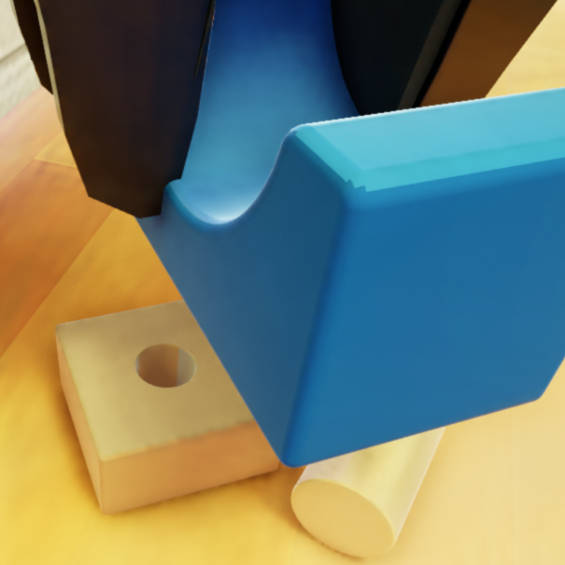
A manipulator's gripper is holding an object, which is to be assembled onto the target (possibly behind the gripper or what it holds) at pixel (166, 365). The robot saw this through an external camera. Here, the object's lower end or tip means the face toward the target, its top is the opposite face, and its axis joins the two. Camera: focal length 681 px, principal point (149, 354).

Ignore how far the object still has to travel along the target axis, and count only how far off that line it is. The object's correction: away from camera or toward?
Away from the camera.
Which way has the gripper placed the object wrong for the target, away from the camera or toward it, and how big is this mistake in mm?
Toward the camera, 4 mm.
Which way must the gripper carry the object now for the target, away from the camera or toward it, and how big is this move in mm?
Away from the camera, 4 mm.
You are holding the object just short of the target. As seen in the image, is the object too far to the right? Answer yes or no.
Yes
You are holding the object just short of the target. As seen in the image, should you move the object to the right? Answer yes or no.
No
